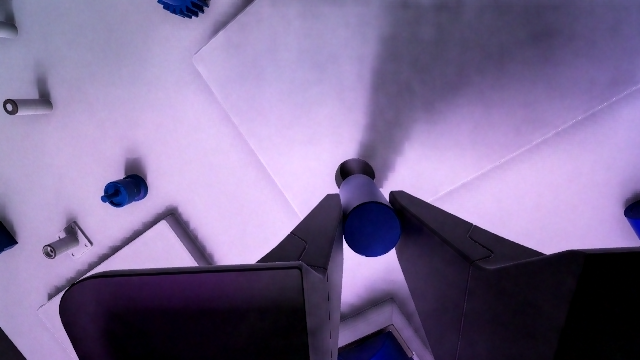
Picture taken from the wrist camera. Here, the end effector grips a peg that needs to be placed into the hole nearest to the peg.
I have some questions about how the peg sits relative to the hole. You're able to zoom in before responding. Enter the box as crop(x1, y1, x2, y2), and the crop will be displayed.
crop(290, 140, 420, 270)
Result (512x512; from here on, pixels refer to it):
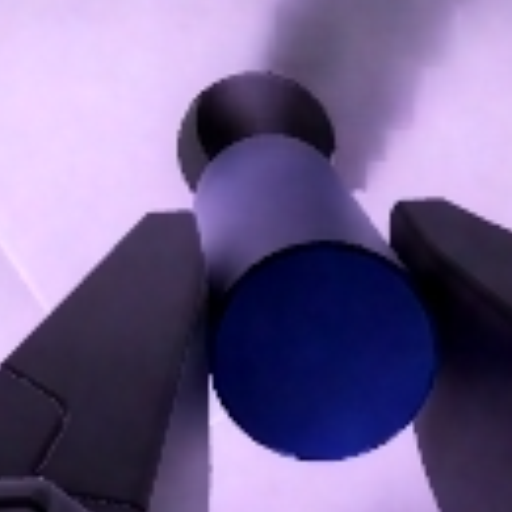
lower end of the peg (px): [269, 209]
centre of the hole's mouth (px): [255, 149]
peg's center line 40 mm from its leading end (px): [310, 315]
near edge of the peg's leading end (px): [294, 137]
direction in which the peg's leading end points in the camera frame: [0.03, -0.16, 0.99]
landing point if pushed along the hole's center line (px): [272, 199]

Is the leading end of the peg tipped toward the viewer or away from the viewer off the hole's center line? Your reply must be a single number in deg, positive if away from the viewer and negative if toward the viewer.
+8

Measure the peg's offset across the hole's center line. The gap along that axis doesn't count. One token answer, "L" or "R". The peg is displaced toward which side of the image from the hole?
R

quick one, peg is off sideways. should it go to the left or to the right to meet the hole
to the left

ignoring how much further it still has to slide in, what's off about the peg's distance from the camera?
it's too far
